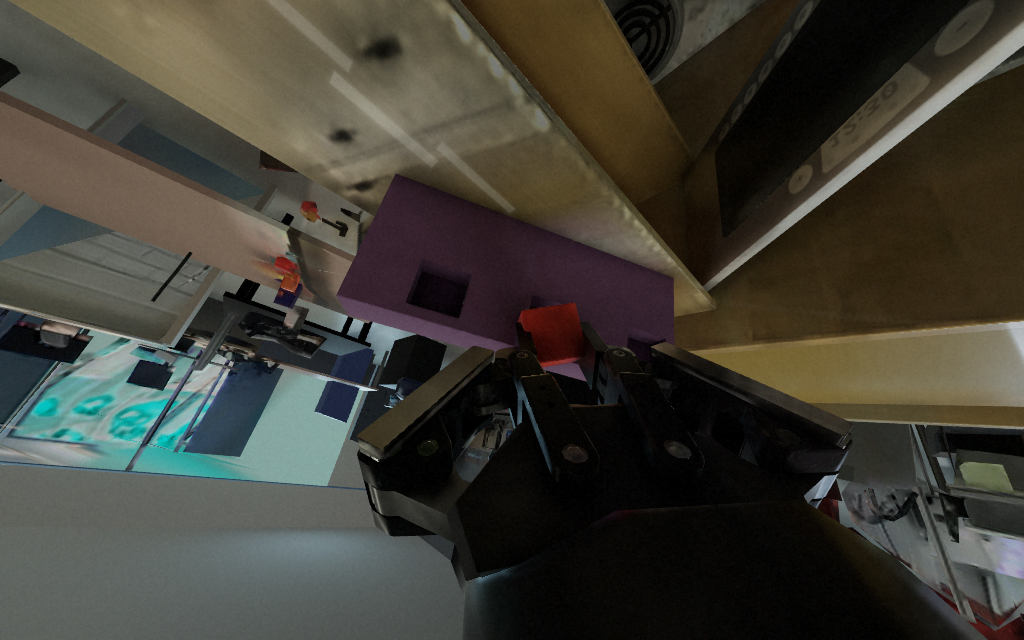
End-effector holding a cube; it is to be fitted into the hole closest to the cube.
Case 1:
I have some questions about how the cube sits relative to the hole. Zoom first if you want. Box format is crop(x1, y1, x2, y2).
crop(440, 270, 620, 450)
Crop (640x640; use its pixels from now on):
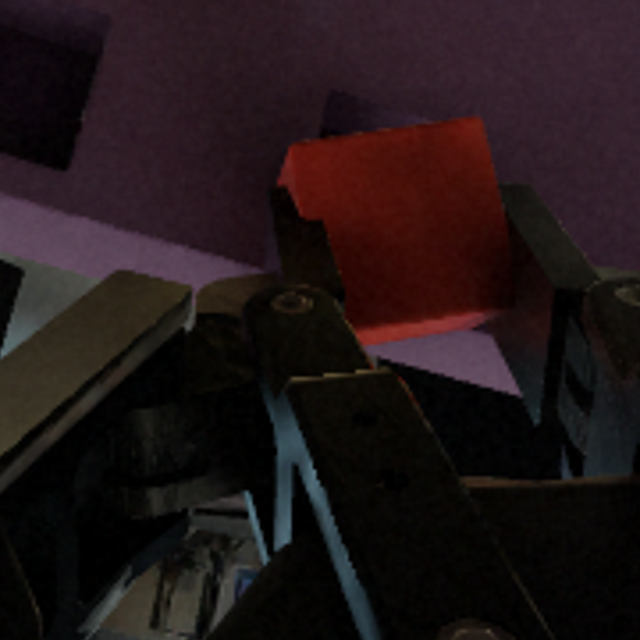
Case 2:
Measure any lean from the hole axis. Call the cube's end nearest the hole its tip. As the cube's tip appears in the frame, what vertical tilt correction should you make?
Tip tilted down
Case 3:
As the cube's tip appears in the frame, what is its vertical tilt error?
Tip tilted up
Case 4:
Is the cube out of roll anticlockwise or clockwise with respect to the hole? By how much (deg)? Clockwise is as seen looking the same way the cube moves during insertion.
Anticlockwise, 22.5°
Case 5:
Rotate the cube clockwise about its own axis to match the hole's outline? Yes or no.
Yes
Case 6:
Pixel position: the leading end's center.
x=372, y=258
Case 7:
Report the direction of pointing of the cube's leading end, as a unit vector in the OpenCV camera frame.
[-0.06, 0.26, 0.96]
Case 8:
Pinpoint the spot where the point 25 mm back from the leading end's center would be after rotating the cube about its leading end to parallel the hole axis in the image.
x=435, y=215
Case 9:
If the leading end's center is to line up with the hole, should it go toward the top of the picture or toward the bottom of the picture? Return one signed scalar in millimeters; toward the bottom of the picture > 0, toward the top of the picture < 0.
-16.0
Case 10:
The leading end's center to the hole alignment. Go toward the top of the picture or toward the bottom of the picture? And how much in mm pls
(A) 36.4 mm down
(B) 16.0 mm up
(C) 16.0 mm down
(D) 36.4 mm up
B
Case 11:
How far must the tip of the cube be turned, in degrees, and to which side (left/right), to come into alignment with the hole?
12.7 degrees, left
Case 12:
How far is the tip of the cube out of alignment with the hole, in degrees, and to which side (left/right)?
12.7 degrees, right
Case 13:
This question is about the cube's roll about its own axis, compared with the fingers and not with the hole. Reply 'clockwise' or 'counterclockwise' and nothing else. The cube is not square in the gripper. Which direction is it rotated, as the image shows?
counterclockwise
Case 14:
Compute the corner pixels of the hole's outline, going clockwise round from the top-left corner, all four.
x=328, y=87, x=482, y=137, x=462, y=290, x=298, y=241
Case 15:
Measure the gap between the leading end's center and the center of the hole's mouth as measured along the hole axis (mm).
6.6 mm
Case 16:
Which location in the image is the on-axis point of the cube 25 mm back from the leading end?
x=400, y=227
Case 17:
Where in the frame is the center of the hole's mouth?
x=394, y=187
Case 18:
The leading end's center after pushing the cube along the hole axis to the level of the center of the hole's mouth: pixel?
x=358, y=268
